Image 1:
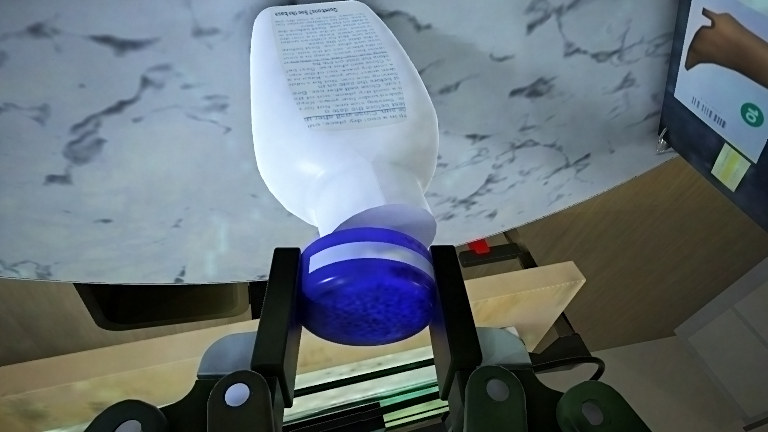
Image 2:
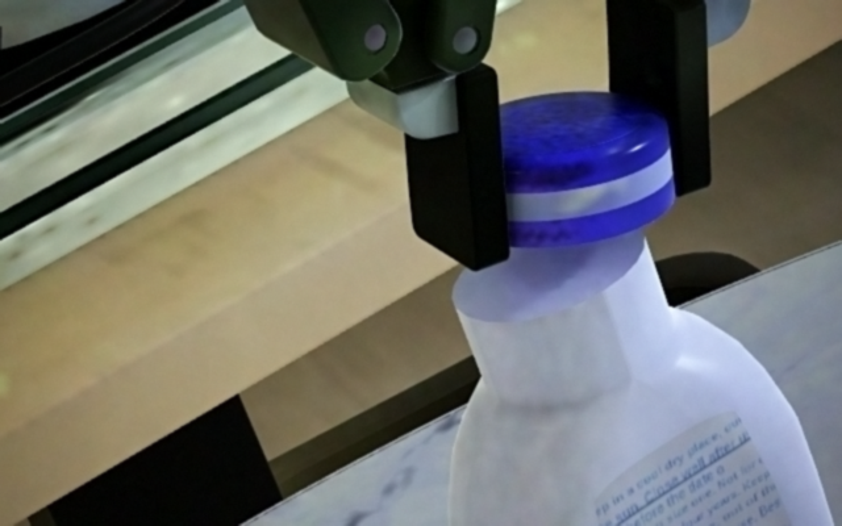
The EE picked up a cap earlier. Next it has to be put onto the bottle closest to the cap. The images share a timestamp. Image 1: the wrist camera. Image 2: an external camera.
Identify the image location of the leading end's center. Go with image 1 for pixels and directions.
(365, 269)
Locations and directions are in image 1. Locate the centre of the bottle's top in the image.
(381, 244)
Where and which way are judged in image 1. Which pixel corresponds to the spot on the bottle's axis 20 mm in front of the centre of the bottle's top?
(400, 298)
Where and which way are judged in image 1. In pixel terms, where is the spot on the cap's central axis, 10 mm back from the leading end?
(366, 298)
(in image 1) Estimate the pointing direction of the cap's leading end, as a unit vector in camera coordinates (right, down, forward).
[-0.04, -0.74, 0.67]
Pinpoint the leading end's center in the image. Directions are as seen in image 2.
(564, 208)
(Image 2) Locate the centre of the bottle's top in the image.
(547, 266)
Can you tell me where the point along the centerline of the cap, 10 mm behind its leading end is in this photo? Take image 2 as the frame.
(558, 155)
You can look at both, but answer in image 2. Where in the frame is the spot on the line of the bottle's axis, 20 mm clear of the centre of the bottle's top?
(512, 170)
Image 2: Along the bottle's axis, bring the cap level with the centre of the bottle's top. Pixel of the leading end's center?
(578, 246)
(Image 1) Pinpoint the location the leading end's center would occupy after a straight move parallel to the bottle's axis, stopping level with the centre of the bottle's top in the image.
(359, 248)
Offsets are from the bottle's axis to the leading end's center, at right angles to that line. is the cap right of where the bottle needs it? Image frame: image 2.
yes
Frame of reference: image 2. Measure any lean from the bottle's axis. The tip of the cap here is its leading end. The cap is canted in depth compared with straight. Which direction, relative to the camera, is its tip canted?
Toward the camera
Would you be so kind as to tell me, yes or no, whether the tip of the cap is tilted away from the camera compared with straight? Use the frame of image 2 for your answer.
No
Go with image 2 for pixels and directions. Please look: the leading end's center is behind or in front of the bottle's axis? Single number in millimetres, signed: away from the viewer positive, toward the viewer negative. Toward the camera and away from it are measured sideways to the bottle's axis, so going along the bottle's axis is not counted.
3
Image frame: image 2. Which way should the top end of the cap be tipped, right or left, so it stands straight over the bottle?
It should be tipped left.
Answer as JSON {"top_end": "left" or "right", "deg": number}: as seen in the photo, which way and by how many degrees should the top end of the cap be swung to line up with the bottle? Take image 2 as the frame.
{"top_end": "left", "deg": 12.1}
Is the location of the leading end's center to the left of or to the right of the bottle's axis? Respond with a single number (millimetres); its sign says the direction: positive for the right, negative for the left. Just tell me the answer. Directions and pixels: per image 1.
-7
